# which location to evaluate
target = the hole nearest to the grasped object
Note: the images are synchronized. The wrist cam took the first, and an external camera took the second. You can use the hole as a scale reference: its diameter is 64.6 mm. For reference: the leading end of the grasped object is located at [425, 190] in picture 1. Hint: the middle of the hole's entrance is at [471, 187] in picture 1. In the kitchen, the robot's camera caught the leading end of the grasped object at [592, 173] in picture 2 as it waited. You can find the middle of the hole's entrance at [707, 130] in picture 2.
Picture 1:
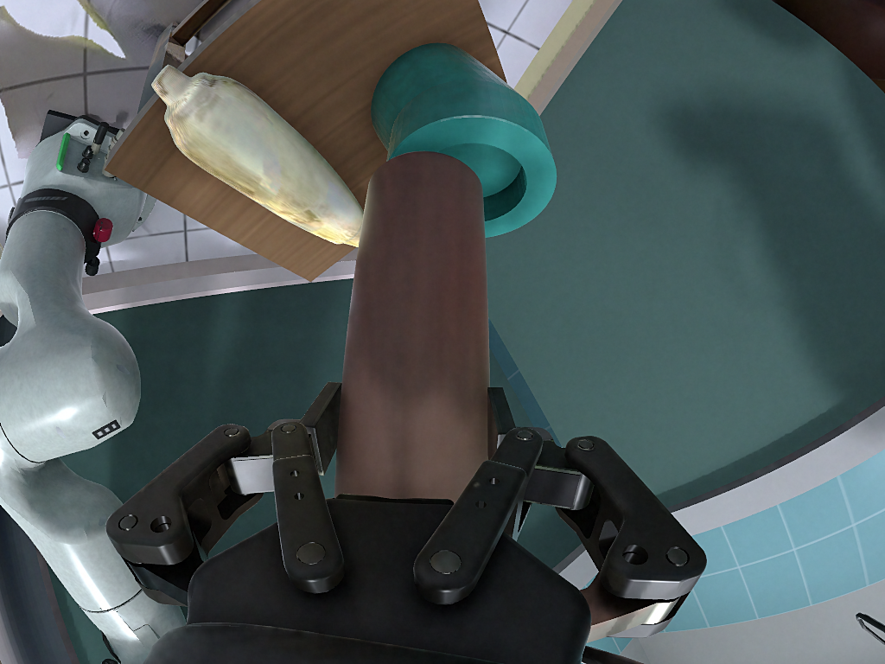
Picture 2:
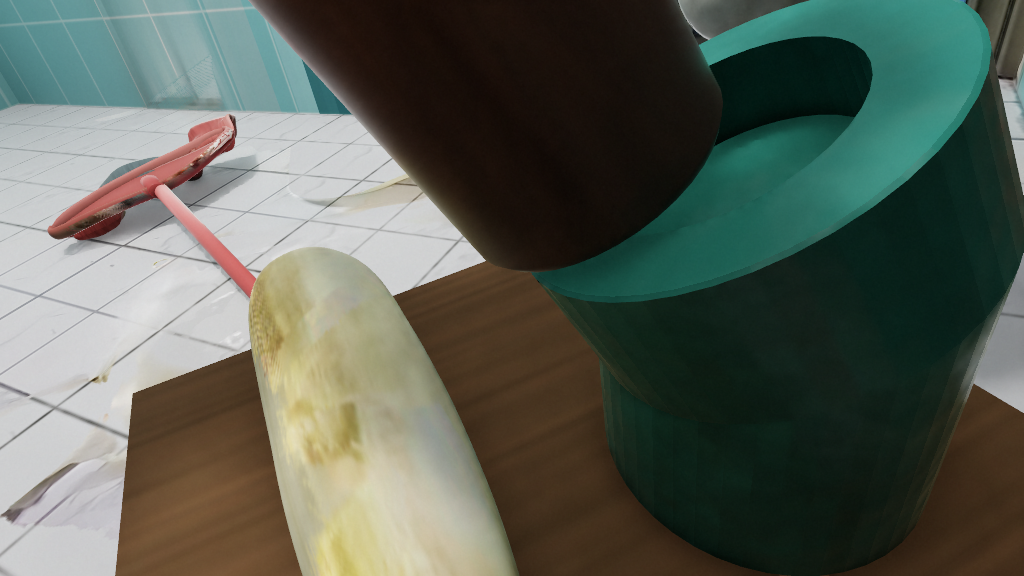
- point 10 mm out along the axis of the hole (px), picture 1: [471, 199]
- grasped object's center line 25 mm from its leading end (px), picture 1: [423, 224]
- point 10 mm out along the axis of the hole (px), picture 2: [687, 93]
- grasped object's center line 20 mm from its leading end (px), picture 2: [545, 104]
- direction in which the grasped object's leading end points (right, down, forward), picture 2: [0.57, 0.63, 0.52]
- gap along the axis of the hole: 5 mm
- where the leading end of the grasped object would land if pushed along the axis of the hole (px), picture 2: [603, 188]
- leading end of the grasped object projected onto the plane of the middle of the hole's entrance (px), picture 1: [425, 184]
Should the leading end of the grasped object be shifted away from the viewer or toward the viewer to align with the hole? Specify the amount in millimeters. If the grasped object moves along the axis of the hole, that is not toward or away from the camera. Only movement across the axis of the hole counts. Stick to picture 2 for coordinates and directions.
toward, 2 mm
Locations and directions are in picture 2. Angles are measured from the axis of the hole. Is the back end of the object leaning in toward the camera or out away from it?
toward
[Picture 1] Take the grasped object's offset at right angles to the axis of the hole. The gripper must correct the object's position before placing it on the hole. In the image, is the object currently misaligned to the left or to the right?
To the left
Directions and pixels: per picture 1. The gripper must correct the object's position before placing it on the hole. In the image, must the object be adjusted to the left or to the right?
To the right
